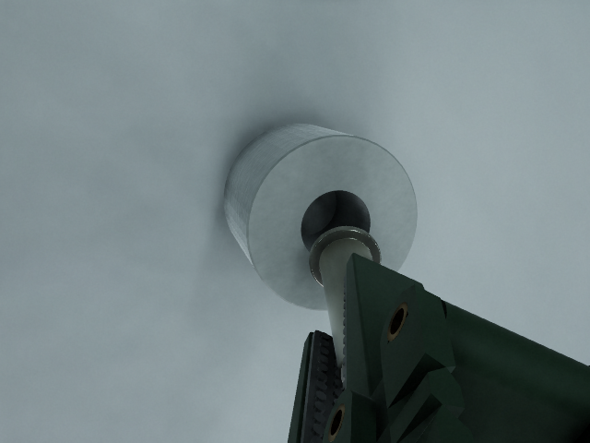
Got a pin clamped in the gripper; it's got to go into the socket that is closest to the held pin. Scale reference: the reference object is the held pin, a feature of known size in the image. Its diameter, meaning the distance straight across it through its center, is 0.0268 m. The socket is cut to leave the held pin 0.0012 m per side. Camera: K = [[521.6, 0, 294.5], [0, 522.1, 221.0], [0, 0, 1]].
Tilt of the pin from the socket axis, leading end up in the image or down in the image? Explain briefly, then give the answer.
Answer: Leading end at (344, 258)
10 mm back along its center line: (347, 270)
If it were straight, that would be at (354, 266)
The difference has a component of 3.5 px down in the image
At about 2.63 px/mm, that's 3.5 / 2.63 = 1.3 mm
Its tail end leans asin(1.3 / 10) = 7° that way, so its leading end points up in the image
So: Up

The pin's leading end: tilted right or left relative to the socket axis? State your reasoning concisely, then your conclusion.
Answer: Leading end at (344, 258)
10 mm back along its center line: (347, 270)
If it were straight, that would be at (354, 266)
The difference has a component of 6.2 px left
At about 2.61 px/mm, that's 6.2 / 2.61 = 2.4 mm
Its tail end leans asin(2.4 / 10) = 14° that way, so its leading end points right
So: Right

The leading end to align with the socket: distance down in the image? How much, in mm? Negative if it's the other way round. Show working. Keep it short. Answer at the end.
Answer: Leading end at (344, 258), socket at (336, 226)
Gap along the axis ≈ 11.6 mm
Pushed straight in, it lands at (333, 248)
Its miss has a component of 21.9 px down in the image
Scale that way ≈ 2.43 px/mm
Offset = 21.9 / 2.43 = 9.0 mm
So: -9.0

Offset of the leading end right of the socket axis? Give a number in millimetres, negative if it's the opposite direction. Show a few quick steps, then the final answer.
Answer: Leading end at (344, 258), socket at (336, 226)
Gap along the axis ≈ 11.6 mm
Pushed straight in, it lands at (333, 248)
Its miss has a component of 2.4 px left
Scale that way ≈ 2.39 px/mm
Offset = 2.4 / 2.39 = 1.0 mm
So: -1.0
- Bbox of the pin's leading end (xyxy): [308, 225, 379, 289]
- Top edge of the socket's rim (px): (337, 190)
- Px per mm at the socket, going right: 2.4
